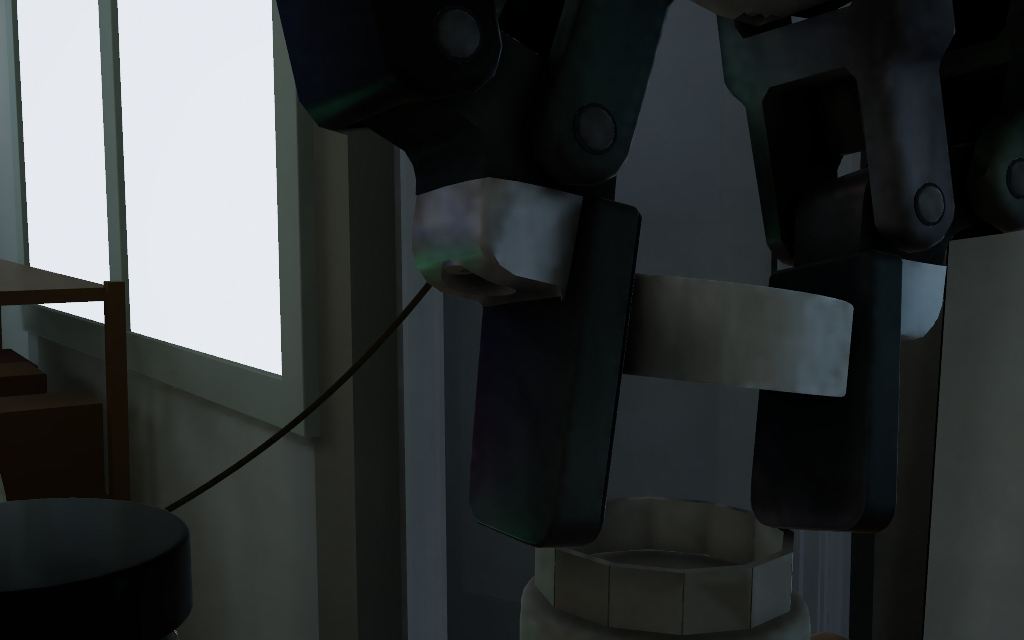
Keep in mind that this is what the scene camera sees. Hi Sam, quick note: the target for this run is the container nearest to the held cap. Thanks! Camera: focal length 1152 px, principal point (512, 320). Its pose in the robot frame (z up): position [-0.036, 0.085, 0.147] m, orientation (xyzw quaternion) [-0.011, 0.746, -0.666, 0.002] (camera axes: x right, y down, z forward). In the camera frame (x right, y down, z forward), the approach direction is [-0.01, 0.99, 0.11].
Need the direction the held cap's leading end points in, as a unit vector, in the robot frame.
[0.09, 0.14, -0.99]
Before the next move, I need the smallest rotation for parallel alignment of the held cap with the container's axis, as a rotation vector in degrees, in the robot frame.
[-8, 5, 0]
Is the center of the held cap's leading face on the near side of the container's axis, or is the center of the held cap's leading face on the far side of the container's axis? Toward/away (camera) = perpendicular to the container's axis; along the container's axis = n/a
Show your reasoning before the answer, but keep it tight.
Leading end at (680, 379), container at (664, 530)
Gap along the axis ≈ 22.7 mm
Pushed straight on, it lands at (676, 546)
Its miss has a component of 15.9 px to the near side
Scale that way ≈ 2.16 px/mm
Offset = 15.9 / 2.16 = 7.4 mm
Answer: Near side
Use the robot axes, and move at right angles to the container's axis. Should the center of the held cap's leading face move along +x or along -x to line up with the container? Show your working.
Move right ≈ -1.7 mm, along [-0.99, 0.12, 0.00]
Move to the far side ≈ 7.4 mm, along [-0.12, -0.99, 0.00]
x: -1.7 × -0.99 + 7.4 × -0.12 = 0.8 mm
Answer: +x
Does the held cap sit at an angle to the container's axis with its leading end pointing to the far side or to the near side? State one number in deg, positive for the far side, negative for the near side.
-9
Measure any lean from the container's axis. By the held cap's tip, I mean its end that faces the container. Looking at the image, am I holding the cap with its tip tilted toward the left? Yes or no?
Yes
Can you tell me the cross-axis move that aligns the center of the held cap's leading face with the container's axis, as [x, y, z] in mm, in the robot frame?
[0.7, -7.5, 0.0]
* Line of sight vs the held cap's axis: 90°
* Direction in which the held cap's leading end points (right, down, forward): [-0.11, 0.99, -0.03]
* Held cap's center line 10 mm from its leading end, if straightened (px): (683, 303)
